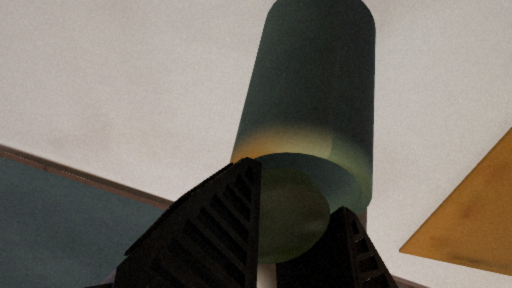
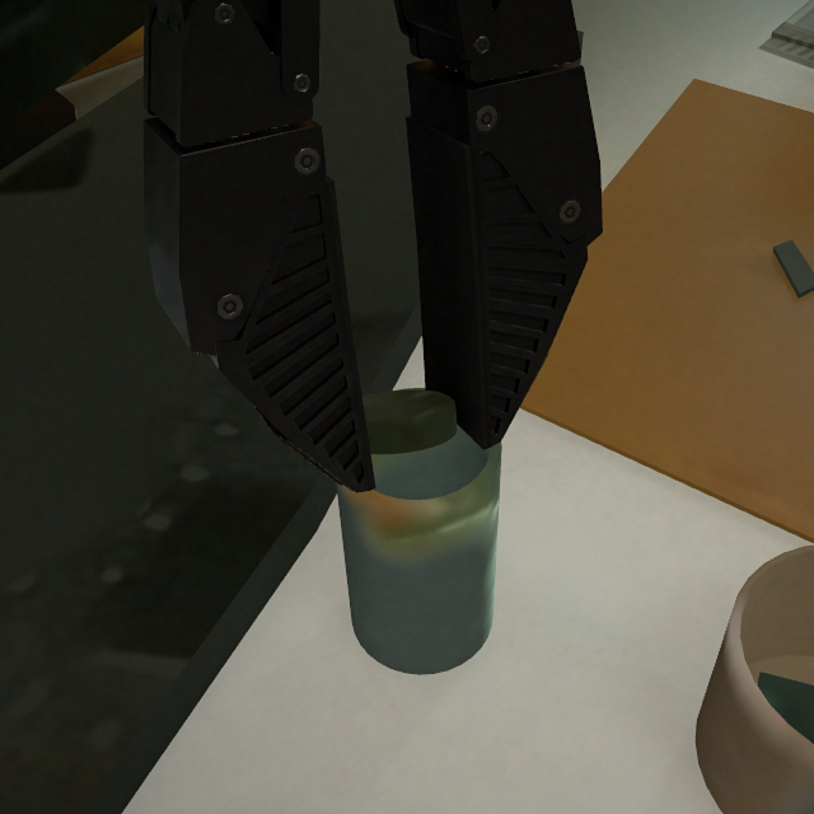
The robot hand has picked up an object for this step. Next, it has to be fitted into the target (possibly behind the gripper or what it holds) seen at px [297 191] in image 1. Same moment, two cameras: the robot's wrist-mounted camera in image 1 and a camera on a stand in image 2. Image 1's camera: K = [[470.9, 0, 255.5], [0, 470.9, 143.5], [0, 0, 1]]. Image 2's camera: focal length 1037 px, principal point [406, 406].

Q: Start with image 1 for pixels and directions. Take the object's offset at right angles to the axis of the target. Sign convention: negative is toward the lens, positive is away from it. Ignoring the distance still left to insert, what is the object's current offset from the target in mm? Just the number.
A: -1.5
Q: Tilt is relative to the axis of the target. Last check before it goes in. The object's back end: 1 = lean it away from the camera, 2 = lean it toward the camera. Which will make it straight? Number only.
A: 1
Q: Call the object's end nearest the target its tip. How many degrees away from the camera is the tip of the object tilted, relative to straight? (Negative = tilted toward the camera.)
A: 18°
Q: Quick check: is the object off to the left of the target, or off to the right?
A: It's off to the left.
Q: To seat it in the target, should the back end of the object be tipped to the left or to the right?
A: left
